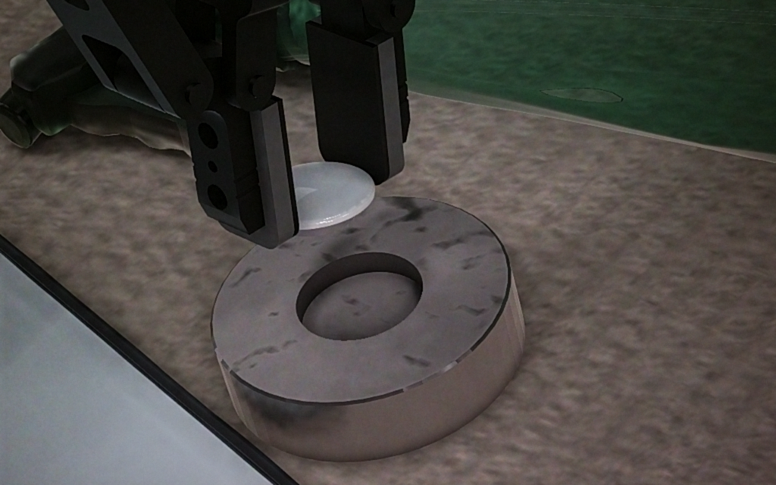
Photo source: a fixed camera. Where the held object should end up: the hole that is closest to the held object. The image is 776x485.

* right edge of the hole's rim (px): (421, 277)
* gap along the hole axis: 15 mm
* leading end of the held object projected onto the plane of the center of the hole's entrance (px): (329, 264)
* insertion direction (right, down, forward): [0.21, 0.74, 0.63]
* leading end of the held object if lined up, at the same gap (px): (345, 246)

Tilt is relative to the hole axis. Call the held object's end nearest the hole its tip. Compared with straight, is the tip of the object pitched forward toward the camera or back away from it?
The tip is pitched forward toward the camera.

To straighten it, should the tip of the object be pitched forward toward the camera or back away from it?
The tip should be pitched back away from the camera.
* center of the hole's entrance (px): (359, 295)
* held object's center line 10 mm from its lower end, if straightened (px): (305, 183)

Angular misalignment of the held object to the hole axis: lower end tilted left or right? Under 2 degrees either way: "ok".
left

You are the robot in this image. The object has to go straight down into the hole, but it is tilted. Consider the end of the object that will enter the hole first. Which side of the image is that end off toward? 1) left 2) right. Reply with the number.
1

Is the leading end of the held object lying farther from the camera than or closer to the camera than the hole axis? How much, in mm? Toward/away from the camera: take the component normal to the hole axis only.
farther, 14 mm

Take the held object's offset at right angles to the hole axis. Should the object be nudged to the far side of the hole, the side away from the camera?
No
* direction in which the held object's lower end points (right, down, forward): [0.12, 0.86, 0.49]
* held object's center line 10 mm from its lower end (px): (309, 178)
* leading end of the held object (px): (315, 216)
